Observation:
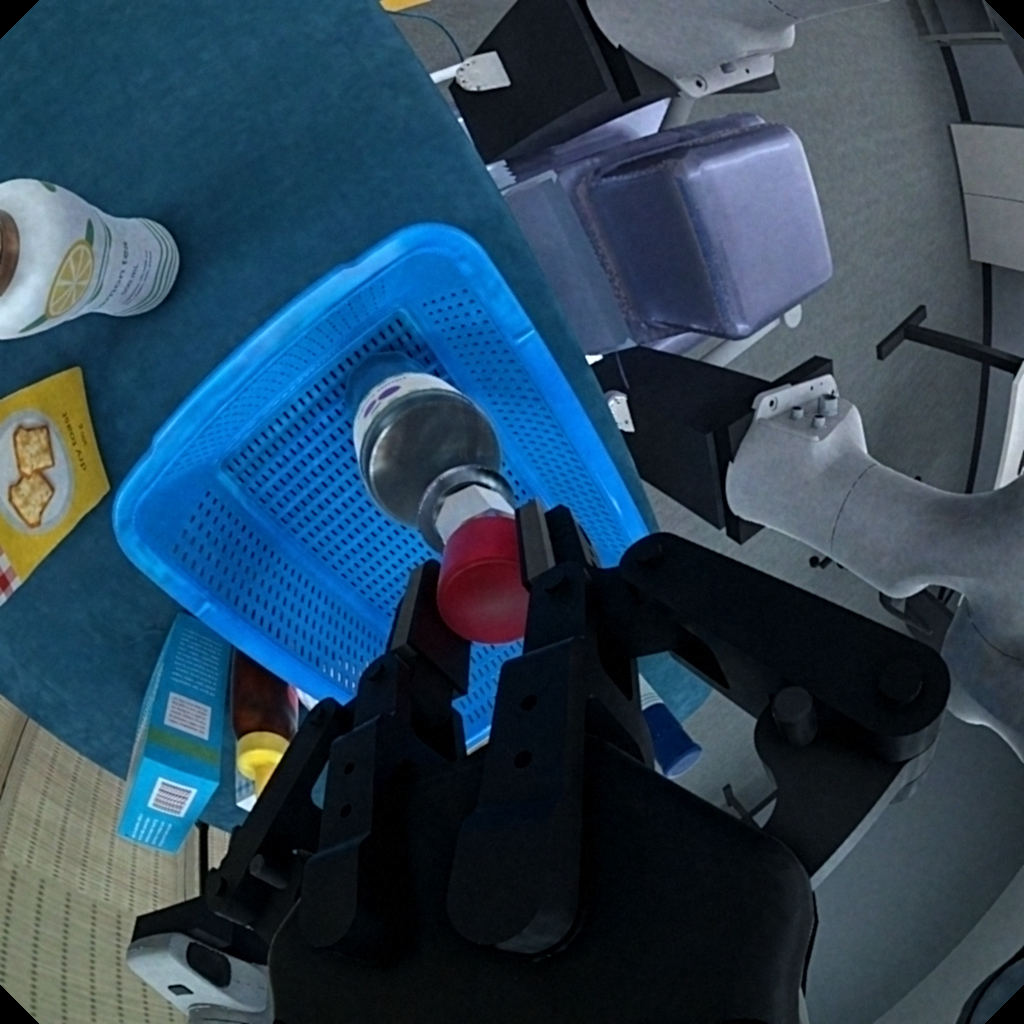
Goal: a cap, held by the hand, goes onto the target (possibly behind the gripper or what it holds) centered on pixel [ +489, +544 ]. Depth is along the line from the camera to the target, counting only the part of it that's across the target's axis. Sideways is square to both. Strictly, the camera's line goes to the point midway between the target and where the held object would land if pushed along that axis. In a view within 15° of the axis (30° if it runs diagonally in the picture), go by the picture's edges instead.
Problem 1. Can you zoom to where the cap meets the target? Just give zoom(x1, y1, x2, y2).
zoom(410, 460, 600, 650)
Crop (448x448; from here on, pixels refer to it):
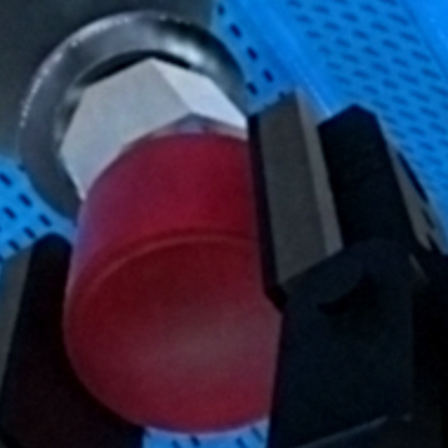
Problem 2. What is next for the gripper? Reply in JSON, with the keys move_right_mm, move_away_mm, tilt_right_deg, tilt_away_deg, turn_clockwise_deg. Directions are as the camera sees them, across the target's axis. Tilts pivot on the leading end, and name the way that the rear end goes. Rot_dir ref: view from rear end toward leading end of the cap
{"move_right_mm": 1.6, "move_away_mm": -1.9, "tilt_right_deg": 17, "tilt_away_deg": 9, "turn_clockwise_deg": 0}
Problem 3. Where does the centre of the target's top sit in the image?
(186, 200)
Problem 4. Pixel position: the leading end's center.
(197, 238)
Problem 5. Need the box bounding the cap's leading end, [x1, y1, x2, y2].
[76, 131, 316, 334]
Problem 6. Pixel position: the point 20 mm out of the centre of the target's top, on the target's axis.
(246, 285)
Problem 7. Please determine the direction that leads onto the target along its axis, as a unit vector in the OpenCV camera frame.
[-0.37, -0.42, 0.83]
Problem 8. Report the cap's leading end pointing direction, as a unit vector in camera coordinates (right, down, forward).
[-0.04, -0.45, 0.89]
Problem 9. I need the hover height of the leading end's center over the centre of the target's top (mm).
5.2
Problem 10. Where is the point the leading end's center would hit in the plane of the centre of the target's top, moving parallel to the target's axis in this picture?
(183, 217)
